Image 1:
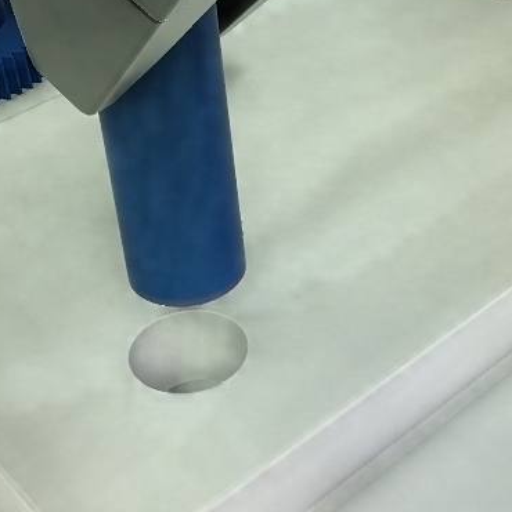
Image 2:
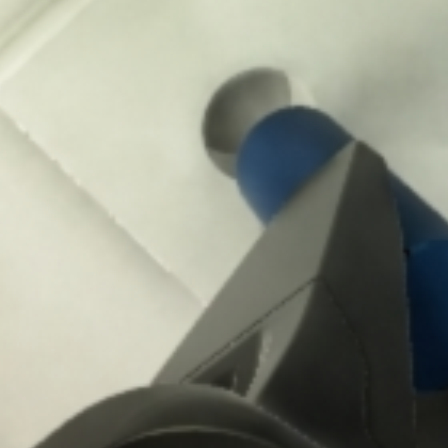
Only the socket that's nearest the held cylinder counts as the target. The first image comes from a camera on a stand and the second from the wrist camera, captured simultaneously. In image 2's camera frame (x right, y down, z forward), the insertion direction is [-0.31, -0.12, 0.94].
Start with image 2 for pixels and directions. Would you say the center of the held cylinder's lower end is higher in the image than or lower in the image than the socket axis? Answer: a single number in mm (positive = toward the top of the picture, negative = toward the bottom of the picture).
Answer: -1.6
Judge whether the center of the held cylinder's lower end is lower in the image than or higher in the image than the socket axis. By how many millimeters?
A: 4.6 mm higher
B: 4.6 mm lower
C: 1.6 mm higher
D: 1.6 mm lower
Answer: D
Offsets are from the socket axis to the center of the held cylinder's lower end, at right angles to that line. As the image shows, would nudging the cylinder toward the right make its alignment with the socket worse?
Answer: Yes
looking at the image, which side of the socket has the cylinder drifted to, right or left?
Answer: right
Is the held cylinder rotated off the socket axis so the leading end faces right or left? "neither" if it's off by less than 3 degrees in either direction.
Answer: neither
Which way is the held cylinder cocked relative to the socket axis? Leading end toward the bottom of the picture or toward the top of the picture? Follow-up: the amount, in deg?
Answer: 0.8 degrees up
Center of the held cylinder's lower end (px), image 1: (187, 271)
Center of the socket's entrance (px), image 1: (187, 349)
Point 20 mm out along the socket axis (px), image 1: (167, 235)
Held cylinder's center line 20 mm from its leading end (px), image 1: (168, 145)
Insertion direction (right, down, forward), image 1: [0.15, 0.86, 0.49]
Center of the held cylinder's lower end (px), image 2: (292, 162)
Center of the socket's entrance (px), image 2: (260, 125)
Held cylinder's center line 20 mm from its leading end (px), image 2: (340, 215)
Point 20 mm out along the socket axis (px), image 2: (298, 168)
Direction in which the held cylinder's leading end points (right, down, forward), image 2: [-0.33, -0.13, 0.93]
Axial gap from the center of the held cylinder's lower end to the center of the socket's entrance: 12.8 mm
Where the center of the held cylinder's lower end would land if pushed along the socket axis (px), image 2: (268, 135)
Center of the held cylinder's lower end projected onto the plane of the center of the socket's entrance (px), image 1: (199, 343)
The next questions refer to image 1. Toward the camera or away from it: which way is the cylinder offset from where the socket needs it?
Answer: Away
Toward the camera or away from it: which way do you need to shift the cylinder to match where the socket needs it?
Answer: Toward
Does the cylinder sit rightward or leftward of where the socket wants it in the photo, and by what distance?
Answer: Rightward, 1.8 mm
